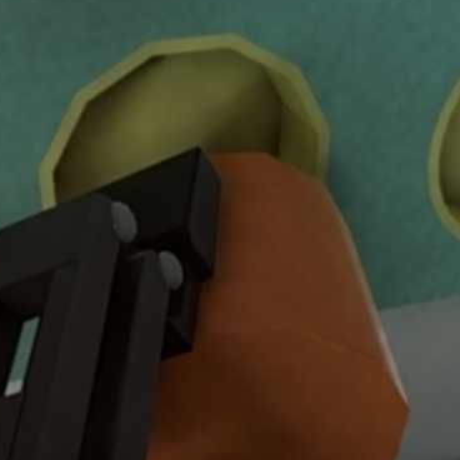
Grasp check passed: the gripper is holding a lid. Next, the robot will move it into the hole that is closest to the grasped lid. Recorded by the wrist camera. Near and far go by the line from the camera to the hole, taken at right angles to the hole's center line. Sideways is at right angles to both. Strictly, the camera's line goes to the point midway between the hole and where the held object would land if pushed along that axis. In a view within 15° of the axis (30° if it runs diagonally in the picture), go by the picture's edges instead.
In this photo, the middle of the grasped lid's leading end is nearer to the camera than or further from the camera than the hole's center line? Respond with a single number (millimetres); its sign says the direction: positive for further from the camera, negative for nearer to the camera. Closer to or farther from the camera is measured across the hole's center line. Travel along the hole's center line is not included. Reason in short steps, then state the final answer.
Leading end at (220, 260), hole at (190, 186)
Gap along the axis ≈ 7.7 mm
Pushed straight in, it lands at (205, 238)
Its miss has a component of 51.4 px further from the camera
Scale that way ≈ 4.91 px/mm
Offset = 51.4 / 4.91 = 10.5 mm
Answer: 10.5
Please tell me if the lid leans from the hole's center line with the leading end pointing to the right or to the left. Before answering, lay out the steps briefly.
Leading end at (220, 260)
30 mm back along its center line: (241, 391)
If it were straight, that would be at (292, 365)
The difference has a component of 56.4 px to the left
At about 7.03 px/mm, that's 56.4 / 7.03 = 8.0 mm
Its back end leans asin(8.0 / 30) = 15° that way, so its leading end points to the right
Answer: right
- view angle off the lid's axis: 39 deg
